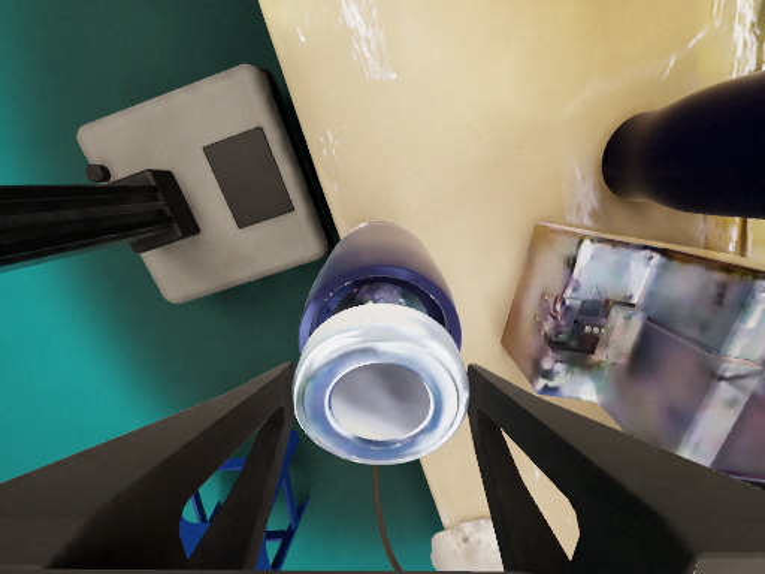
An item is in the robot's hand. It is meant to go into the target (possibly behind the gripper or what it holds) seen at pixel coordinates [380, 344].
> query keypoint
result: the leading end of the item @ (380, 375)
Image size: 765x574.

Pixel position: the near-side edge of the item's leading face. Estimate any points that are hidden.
(381, 303)
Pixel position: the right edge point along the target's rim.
(451, 344)
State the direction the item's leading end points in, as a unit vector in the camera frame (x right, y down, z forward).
[0.00, -0.40, 0.92]
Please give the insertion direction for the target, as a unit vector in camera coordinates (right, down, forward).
[0.00, -0.30, 0.95]
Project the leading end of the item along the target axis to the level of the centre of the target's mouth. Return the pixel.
(380, 345)
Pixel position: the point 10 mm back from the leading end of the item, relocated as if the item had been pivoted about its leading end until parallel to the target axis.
(380, 392)
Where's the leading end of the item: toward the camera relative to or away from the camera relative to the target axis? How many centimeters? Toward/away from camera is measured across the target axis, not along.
0.06 cm away
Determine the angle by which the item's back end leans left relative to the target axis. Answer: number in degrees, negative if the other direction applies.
0.4
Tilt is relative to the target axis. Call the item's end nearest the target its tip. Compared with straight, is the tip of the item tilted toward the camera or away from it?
The tip is tilted 6.2° toward the camera.
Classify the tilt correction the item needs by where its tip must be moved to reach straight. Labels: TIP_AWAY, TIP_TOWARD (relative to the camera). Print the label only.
TIP_AWAY
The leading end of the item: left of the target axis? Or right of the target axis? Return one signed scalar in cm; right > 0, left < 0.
0.02
